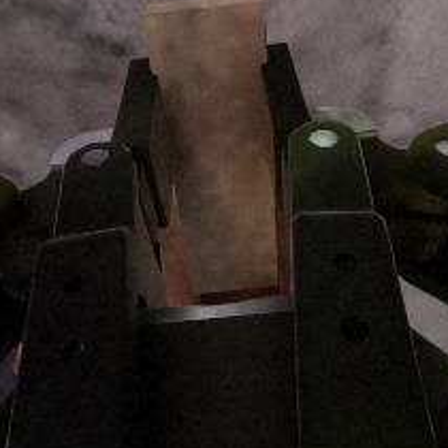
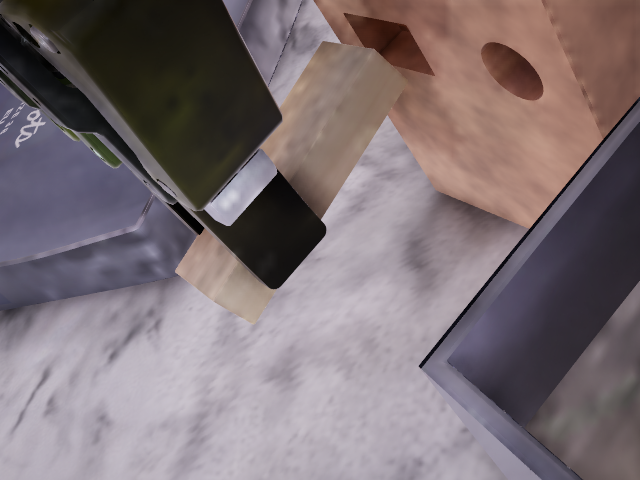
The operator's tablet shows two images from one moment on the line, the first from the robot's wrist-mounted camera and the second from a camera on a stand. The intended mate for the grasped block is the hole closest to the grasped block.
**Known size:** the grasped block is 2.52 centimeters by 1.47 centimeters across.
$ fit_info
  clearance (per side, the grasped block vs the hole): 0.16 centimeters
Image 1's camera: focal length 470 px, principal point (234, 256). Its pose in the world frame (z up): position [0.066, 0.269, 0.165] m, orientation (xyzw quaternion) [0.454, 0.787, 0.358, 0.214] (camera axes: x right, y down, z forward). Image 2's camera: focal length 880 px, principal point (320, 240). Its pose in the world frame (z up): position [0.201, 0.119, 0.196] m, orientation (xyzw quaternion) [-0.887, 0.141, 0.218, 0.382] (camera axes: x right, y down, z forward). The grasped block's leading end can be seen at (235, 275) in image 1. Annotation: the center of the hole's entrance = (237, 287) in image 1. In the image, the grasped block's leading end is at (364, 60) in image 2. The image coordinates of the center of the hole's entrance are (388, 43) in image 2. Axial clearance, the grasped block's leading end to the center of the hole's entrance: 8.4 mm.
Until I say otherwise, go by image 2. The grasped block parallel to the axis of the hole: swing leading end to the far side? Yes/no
Yes

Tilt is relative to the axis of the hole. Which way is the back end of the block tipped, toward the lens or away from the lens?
Away from the lens

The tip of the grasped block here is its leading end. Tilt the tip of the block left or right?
Right

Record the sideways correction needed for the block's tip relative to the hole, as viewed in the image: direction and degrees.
Right, 11°

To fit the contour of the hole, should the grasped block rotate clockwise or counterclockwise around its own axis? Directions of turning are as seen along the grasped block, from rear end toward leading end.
Clockwise

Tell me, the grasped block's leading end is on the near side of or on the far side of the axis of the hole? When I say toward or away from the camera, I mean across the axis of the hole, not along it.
Near side

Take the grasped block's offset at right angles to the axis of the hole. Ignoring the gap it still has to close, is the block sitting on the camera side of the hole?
Yes

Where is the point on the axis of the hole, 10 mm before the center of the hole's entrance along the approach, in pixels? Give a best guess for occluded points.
(363, 68)

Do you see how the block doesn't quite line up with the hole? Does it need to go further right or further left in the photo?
It needs to go further right.

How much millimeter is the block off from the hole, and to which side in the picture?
1 mm to the left

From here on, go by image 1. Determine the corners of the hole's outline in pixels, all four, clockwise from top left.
(195, 267), (279, 263), (283, 307), (192, 311)

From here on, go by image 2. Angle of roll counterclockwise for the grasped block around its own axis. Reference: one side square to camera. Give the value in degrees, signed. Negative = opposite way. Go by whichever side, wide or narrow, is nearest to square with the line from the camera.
-32

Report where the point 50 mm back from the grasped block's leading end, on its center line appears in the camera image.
(264, 216)

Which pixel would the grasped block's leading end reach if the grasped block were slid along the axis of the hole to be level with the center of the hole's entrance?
(385, 38)

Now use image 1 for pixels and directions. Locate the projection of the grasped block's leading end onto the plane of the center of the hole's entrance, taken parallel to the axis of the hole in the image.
(237, 291)

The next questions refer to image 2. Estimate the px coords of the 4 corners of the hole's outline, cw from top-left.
(342, 12), (406, 24), (435, 76), (372, 60)

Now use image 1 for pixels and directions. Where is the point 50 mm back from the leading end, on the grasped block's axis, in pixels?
(216, 117)

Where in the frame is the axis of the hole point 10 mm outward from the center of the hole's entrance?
(235, 267)
